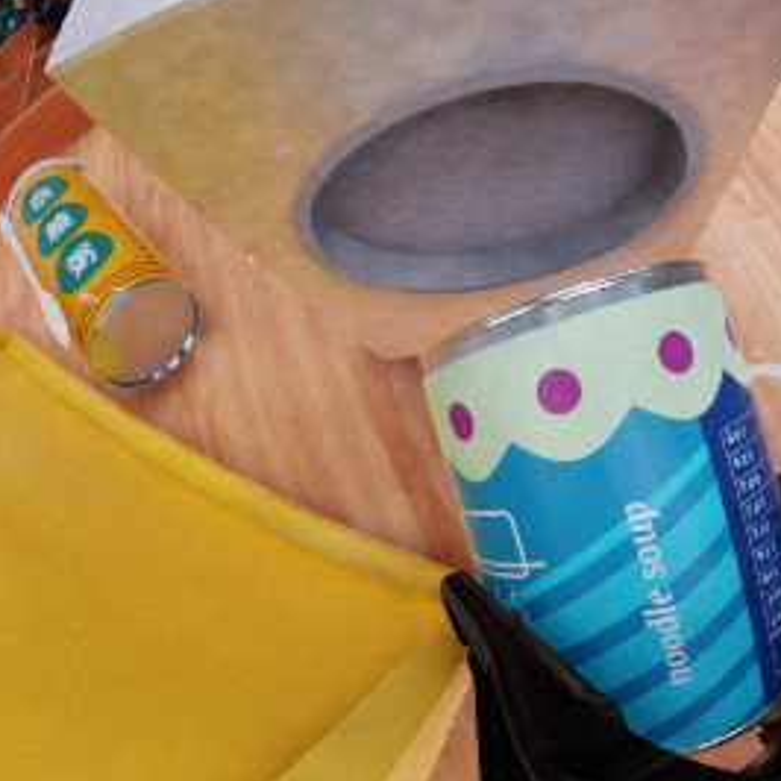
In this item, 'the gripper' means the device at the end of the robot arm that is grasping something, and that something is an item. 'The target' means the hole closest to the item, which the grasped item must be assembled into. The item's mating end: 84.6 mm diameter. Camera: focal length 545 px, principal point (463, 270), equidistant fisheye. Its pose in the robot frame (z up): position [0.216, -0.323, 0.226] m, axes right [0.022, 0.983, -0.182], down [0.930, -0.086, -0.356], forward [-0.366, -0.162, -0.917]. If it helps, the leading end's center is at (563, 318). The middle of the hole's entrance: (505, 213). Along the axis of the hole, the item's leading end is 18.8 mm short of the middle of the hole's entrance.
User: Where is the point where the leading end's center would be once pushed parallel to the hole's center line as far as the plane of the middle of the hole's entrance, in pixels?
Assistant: (548, 257)

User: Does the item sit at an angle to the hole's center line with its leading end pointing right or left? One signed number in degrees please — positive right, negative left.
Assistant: -4

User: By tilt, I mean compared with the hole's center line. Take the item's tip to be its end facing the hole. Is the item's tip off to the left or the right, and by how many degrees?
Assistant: The left, 4°

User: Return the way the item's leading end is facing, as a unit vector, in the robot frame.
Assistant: [-0.97, -0.23, 0.12]

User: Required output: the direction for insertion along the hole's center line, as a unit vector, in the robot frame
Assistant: [-0.99, -0.15, 0.00]

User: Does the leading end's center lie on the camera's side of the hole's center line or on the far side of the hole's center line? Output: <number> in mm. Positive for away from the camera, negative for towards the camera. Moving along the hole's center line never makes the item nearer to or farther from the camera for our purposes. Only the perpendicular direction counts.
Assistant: 33.1

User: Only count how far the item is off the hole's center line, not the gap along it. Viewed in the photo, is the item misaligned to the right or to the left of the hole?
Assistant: Right

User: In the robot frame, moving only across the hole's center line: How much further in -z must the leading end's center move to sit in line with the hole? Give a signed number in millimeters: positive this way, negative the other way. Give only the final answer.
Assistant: -32.8

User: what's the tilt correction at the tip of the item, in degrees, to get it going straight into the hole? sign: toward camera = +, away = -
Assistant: -7°

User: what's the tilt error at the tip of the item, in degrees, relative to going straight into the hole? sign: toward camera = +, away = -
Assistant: +7°

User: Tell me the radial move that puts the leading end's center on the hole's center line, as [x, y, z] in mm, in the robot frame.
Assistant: [1.4, -8.9, 32.8]

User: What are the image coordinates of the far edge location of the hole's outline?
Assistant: (525, 277)

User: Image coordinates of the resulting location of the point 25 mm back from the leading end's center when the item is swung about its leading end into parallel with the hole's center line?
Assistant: (584, 405)

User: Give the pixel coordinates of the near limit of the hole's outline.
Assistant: (465, 93)

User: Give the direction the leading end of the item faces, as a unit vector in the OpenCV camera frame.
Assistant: [-0.27, -0.92, 0.28]

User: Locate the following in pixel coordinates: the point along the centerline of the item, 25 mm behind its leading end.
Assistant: (590, 403)

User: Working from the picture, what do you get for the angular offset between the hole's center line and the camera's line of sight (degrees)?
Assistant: 62
